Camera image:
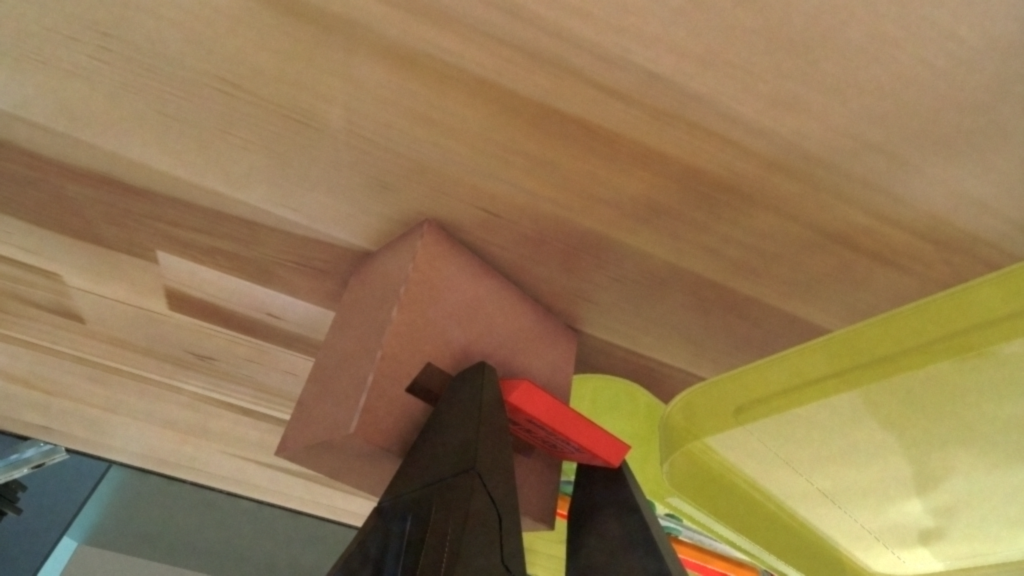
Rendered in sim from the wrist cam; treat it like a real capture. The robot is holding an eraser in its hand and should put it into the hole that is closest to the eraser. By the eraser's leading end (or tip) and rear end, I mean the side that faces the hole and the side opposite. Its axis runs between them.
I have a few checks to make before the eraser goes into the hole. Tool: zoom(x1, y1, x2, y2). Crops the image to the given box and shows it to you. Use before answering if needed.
zoom(300, 256, 620, 576)
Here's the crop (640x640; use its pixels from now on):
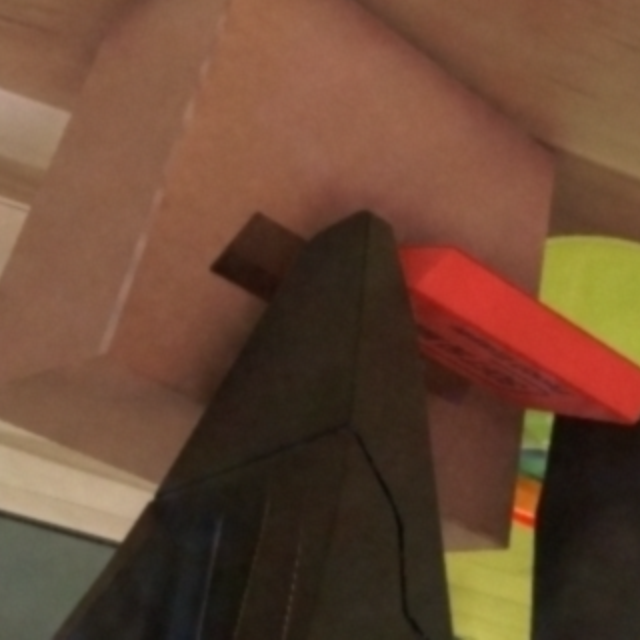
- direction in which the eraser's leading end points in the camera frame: [-0.65, 0.13, 0.75]
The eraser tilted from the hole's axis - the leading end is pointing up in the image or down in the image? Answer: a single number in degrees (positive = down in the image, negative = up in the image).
-11
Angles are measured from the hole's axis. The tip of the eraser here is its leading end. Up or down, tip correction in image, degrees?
Down 11°
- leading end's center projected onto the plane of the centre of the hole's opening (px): (425, 334)
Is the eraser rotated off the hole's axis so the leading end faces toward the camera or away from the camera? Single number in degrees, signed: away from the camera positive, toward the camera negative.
+8
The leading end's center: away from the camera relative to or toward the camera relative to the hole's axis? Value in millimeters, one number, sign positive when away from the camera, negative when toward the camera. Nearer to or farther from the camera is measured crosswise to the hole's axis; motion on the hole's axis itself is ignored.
+10.5
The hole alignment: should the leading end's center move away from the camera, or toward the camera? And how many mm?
toward, 10.5 mm
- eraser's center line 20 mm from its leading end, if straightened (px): (558, 304)
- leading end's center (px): (438, 331)
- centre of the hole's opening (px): (363, 314)
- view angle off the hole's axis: 44°
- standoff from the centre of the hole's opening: 2.4 mm
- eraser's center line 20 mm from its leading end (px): (549, 340)
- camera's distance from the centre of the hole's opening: 14.5 cm
